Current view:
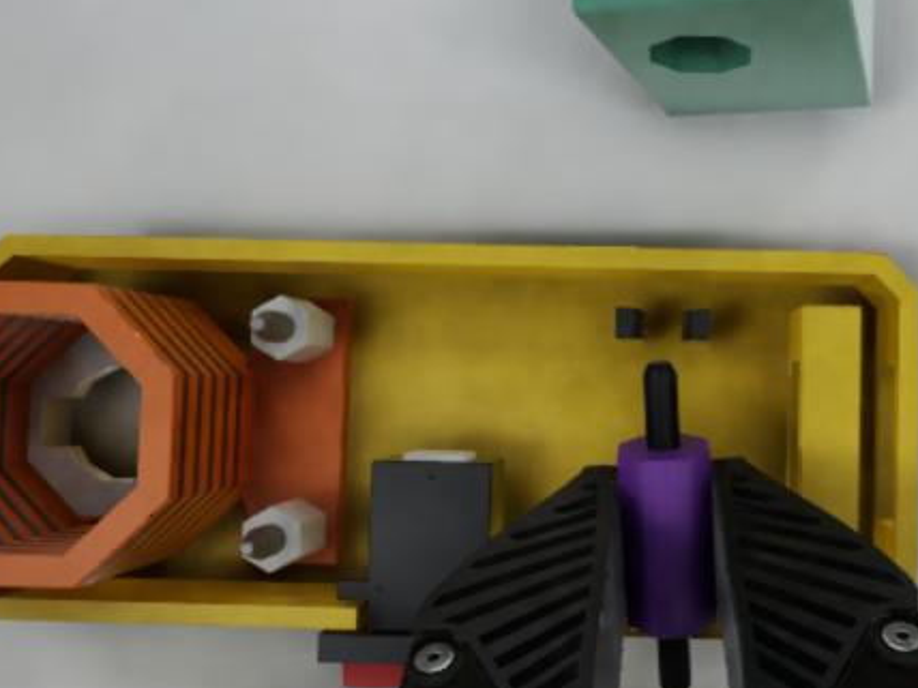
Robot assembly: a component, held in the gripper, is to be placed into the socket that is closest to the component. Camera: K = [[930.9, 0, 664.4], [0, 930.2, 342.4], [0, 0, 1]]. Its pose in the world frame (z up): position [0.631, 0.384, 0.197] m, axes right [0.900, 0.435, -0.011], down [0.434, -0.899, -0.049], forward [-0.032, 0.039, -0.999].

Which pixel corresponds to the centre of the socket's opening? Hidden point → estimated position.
(700, 55)
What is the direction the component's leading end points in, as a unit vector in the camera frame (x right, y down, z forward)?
[-0.05, -0.98, -0.19]
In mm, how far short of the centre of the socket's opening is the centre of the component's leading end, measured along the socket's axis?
53.7 mm
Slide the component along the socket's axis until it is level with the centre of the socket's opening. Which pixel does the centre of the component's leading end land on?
(669, 53)
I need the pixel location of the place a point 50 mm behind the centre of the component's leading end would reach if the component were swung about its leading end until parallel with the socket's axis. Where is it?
(649, 658)
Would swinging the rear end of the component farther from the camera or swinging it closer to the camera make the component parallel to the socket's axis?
Closer
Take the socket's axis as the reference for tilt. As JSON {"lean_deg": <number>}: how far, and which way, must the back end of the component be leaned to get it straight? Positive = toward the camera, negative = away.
{"lean_deg": 14}
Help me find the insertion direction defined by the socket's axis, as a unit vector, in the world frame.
[-0.41, 0.91, 0.00]
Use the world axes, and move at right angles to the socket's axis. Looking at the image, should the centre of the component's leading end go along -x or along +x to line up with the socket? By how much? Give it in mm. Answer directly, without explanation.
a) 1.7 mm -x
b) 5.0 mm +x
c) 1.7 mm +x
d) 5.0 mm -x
b
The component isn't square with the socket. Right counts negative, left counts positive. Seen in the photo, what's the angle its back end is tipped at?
-4°
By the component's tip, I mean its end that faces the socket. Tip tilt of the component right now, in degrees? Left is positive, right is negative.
+4°
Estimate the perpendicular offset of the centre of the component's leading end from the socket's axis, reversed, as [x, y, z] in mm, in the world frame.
[5.0, 2.2, -0.5]
